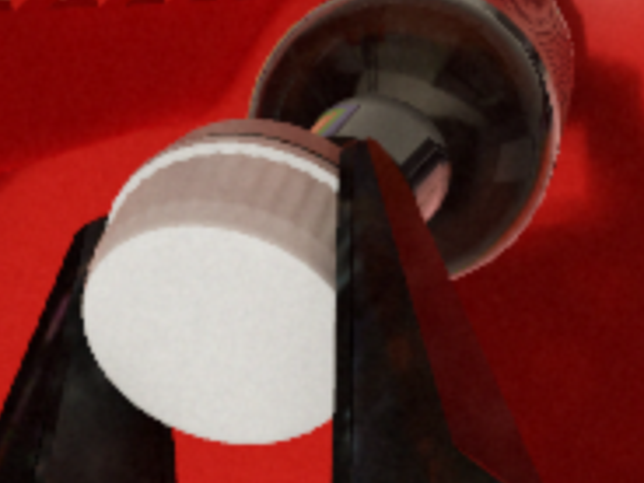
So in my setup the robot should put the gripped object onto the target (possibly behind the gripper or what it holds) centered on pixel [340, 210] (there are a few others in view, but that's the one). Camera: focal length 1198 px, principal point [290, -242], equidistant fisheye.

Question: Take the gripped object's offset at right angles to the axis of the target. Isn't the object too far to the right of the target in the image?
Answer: No
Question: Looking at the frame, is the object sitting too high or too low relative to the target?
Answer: Too high
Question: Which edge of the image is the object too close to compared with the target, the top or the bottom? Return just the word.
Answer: top
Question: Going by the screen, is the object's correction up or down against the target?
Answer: The correction is down on the screen.
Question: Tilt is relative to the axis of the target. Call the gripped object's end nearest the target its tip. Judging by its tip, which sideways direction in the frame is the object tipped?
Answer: Left
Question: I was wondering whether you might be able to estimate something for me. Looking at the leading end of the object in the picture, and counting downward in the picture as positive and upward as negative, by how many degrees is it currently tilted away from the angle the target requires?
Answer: -15°
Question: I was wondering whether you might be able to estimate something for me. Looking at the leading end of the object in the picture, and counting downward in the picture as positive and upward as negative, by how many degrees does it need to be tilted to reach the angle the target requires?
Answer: +15°
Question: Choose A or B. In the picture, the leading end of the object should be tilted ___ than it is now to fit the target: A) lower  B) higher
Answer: A
